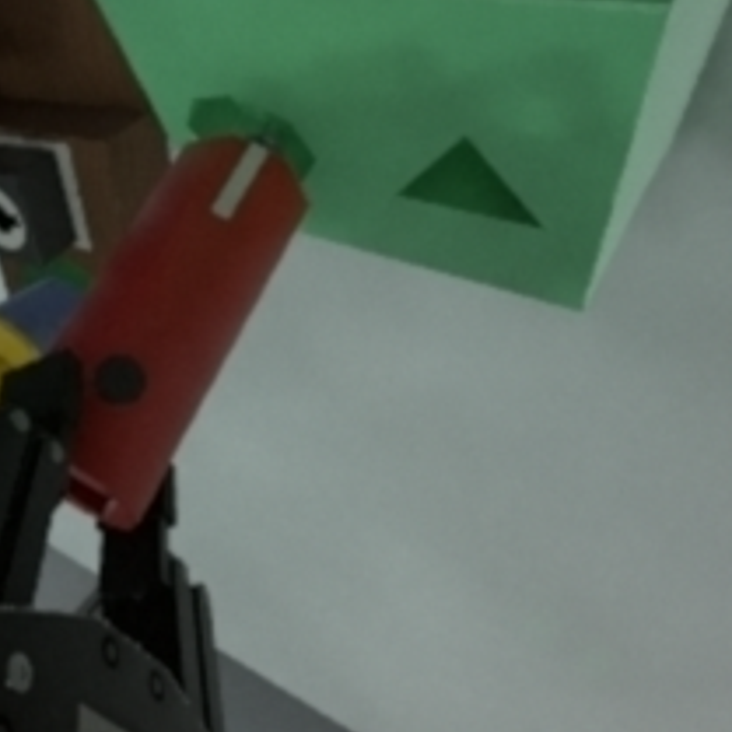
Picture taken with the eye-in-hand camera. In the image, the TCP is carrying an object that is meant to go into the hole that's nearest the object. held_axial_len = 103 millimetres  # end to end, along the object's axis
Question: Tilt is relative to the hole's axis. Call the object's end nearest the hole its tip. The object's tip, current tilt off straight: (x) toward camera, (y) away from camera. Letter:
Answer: y
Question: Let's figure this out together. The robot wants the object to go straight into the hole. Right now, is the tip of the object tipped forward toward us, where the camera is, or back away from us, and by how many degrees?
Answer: Back away from us, 14 degrees.
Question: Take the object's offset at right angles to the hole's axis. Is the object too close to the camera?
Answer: Yes.
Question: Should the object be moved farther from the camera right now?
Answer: Yes
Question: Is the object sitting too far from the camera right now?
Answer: No
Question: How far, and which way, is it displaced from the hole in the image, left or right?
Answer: 4.4 mm right
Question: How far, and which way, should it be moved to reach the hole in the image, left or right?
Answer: 4.4 mm left
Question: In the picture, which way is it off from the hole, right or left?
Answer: right
